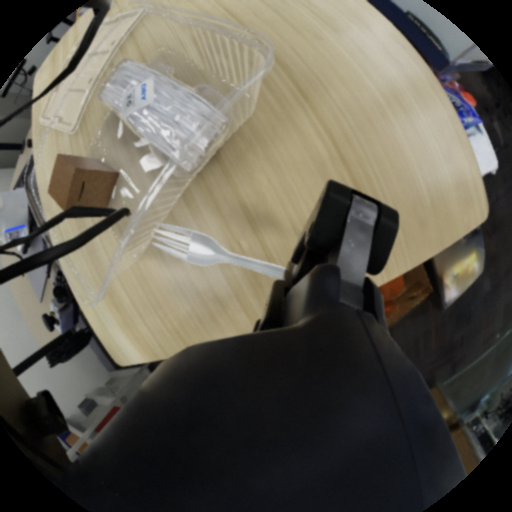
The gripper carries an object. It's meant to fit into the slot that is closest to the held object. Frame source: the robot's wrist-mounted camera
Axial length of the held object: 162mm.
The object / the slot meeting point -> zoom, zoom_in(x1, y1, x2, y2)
zoom_in(30, 100, 260, 330)
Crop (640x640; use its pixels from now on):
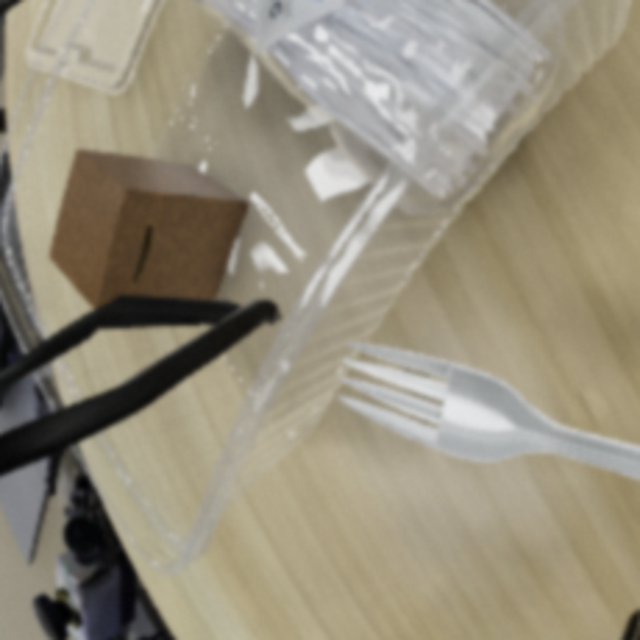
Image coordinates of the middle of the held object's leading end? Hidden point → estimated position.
(341, 369)
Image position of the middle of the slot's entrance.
(144, 254)
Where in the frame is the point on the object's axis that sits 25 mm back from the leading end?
(411, 393)
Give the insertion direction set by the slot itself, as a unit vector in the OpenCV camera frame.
[-0.85, -0.53, 0.01]
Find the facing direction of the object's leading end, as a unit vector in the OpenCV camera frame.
[-0.95, -0.31, 0.00]
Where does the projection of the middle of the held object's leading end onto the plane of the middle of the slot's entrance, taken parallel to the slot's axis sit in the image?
(143, 217)
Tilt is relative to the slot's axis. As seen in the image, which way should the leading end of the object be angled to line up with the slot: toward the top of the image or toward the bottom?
top
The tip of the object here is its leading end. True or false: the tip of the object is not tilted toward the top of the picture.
True
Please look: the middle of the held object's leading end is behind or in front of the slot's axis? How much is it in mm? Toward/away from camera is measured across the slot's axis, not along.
13.5 mm in front
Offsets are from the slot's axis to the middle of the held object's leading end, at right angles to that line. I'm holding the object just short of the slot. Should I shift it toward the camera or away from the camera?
I should shift it away from the camera.
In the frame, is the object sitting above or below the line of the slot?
Above
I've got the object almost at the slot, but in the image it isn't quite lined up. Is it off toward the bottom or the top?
top
